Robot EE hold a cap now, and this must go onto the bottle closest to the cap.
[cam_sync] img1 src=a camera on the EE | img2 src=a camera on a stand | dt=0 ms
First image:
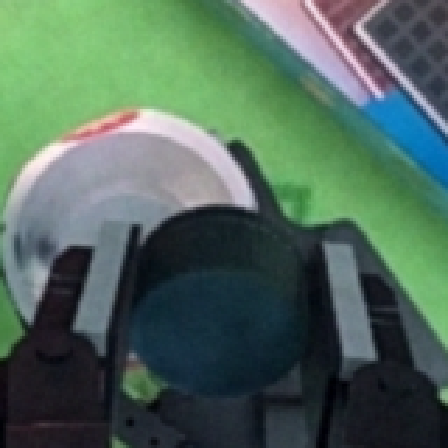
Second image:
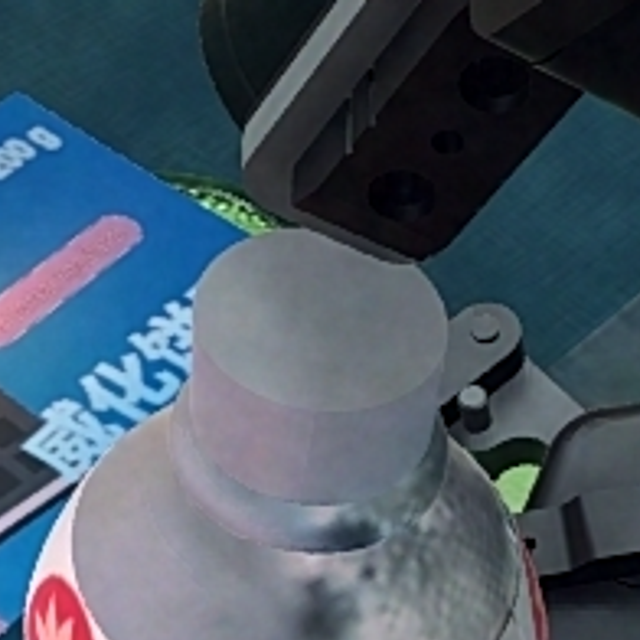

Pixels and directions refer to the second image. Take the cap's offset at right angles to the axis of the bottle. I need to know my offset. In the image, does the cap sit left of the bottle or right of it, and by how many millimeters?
Left of it, 2 mm

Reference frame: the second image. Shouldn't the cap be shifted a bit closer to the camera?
Yes

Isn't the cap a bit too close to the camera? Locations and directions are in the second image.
No

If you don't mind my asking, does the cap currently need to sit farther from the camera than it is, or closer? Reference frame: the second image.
closer

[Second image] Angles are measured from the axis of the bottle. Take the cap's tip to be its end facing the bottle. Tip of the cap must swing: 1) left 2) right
2
